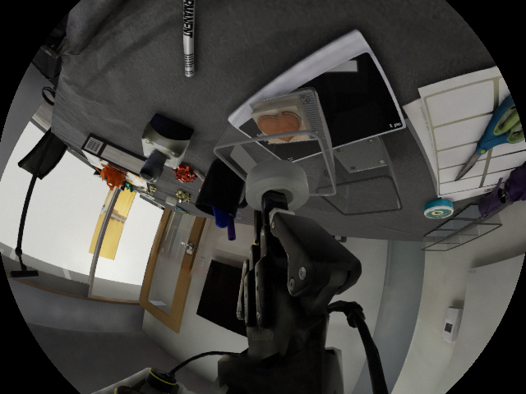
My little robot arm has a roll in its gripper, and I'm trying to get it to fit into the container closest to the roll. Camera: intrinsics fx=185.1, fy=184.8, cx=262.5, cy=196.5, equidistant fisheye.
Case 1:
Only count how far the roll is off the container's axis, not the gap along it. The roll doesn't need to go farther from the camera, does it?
Yes, it does.
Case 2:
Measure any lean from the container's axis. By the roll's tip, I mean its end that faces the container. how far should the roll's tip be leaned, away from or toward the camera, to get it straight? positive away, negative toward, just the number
-14°
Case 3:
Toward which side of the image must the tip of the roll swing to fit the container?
Right
